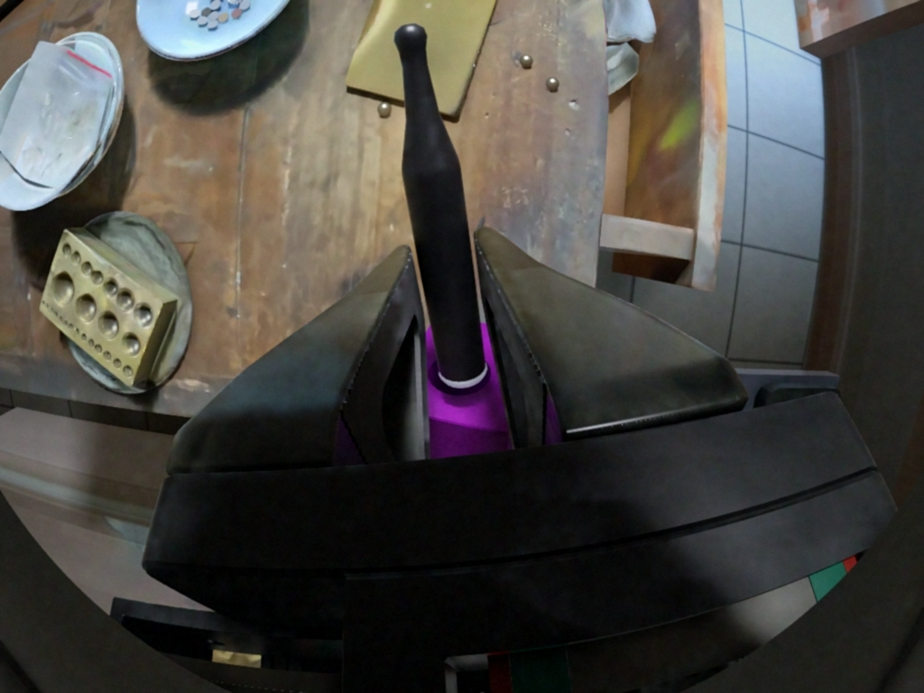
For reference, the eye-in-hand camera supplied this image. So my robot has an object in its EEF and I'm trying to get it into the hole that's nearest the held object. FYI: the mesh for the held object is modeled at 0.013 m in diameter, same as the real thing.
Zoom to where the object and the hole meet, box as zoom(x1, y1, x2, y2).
zoom(280, 200, 590, 510)
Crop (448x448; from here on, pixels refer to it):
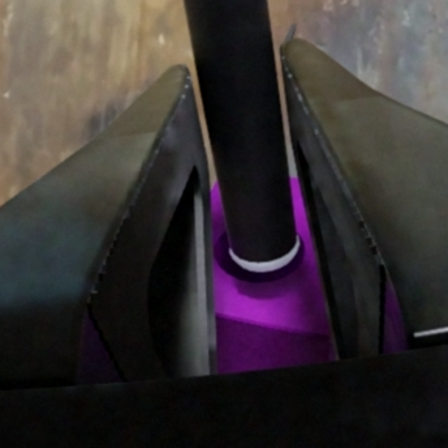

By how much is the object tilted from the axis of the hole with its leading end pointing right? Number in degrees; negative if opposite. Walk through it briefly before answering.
Leading end at (265, 255)
30 mm back along its center line: (243, 115)
If it were straight, that would be at (262, 122)
The difference has a component of 18.2 px left
At about 6.12 px/mm, that's 18.2 / 6.12 = 3.0 mm
Its tail end leans asin(3.0 / 30) = 6° that way, so its leading end points right
Answer: 6

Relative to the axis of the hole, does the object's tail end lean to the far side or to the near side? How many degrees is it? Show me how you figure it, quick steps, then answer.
Leading end at (265, 255)
30 mm back along its center line: (243, 115)
If it were straight, that would be at (262, 122)
The difference has a component of 9.1 px to the far side
At about 3.35 px/mm, that's 9.1 / 3.35 = 2.7 mm
Its tail end leans asin(2.7 / 30) = 5° that way, so its leading end points to the near side
Answer: 5° to the far side

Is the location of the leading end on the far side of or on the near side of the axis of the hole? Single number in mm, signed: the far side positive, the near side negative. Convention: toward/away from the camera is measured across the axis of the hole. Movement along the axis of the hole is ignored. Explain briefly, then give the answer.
Leading end at (265, 255), hole at (259, 249)
Gap along the axis ≈ 7.7 mm
Pushed straight in, it lands at (266, 283)
Its miss has a component of 33.8 px to the near side
Scale that way ≈ 3.53 px/mm
Offset = 33.8 / 3.53 = 9.6 mm
Answer: -9.6
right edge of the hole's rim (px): (305, 247)
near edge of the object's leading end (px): (266, 276)
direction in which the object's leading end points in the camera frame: [0.12, 0.80, 0.58]
